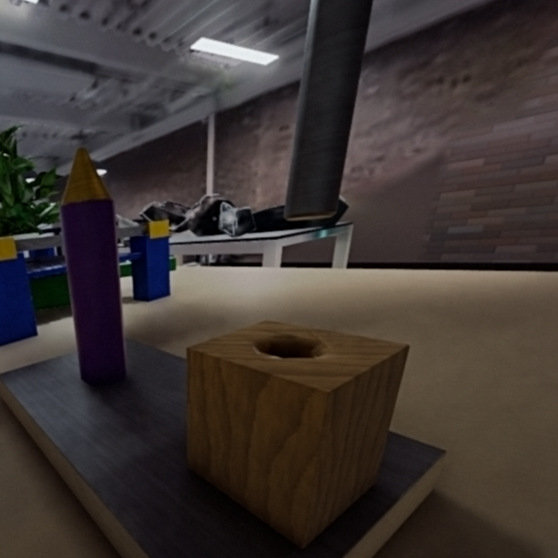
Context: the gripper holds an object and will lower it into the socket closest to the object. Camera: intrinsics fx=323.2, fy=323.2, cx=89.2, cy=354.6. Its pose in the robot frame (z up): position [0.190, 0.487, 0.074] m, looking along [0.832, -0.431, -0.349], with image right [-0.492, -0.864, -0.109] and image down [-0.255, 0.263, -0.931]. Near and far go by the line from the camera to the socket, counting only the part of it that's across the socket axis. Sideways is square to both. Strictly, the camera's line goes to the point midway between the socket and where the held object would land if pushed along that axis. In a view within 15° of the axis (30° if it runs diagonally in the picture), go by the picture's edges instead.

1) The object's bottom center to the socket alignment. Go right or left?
left

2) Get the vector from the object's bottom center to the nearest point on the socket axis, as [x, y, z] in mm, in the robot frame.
[-0.5, 2.7, 0.0]

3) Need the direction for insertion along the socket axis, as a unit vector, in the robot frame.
[0.00, 0.00, -1.00]

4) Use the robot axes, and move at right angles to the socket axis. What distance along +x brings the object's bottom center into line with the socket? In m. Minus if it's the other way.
-0.001

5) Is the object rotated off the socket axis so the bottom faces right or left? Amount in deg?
2 deg left

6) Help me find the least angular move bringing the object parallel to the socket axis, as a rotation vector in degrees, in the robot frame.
[-5, -1, 0]

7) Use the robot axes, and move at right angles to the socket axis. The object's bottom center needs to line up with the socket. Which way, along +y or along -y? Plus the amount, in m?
0.003 m +y

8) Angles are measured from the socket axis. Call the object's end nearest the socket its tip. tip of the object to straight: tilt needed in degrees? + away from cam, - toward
+5°

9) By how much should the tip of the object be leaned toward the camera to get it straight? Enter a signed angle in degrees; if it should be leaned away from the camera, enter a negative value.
-5°

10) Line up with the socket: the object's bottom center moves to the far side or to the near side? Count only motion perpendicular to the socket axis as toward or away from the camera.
near side

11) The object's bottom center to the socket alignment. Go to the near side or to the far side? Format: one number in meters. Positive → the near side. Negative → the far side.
0.003

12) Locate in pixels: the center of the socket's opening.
(288, 346)

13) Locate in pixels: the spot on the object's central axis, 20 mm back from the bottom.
(327, 93)

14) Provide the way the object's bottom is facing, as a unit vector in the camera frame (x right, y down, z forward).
[0.04, 0.95, 0.30]

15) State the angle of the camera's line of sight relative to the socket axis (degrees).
71

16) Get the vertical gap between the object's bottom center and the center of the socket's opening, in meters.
0.025

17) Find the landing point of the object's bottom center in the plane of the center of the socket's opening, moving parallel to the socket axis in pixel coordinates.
(293, 342)

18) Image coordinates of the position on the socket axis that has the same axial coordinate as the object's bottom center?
(303, 218)
